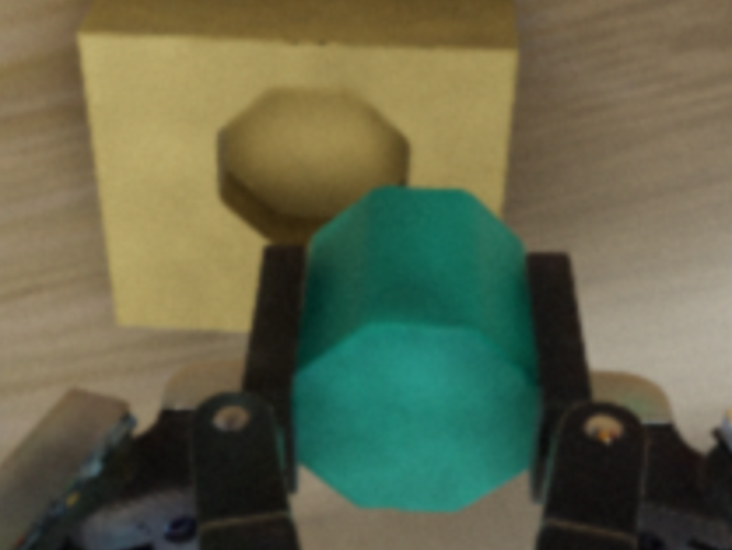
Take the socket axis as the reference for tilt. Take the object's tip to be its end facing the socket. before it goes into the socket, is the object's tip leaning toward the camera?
no

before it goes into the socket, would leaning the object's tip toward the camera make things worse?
no

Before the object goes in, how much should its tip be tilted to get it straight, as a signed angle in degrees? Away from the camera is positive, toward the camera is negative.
-3°

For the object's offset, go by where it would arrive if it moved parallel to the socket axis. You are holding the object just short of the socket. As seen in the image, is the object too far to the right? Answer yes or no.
Yes

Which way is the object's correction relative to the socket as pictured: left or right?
Left

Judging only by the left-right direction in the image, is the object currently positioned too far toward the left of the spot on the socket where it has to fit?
No
